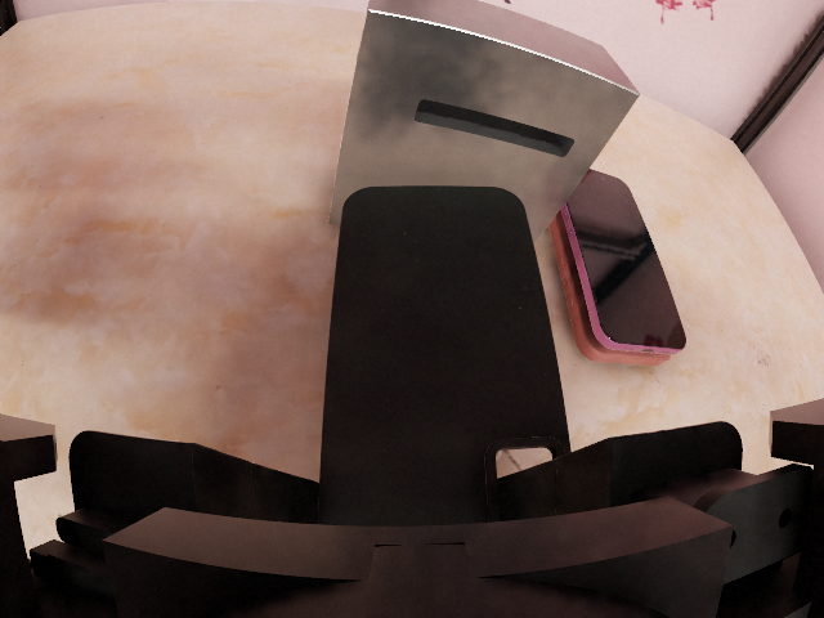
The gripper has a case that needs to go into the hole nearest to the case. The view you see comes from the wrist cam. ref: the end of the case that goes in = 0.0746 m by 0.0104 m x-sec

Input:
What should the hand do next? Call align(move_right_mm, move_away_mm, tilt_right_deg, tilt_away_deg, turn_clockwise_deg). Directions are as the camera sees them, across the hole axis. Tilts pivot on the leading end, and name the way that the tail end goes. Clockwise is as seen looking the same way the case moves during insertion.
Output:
align(33.4, -8.4, 0, 0, 14)
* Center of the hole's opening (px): x=499, y=128
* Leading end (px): x=433, y=192
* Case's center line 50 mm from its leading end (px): x=439, y=290
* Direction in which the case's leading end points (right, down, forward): [-0.01, -0.86, 0.51]
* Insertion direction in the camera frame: [-0.02, -0.86, 0.51]
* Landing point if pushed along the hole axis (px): x=429, y=154
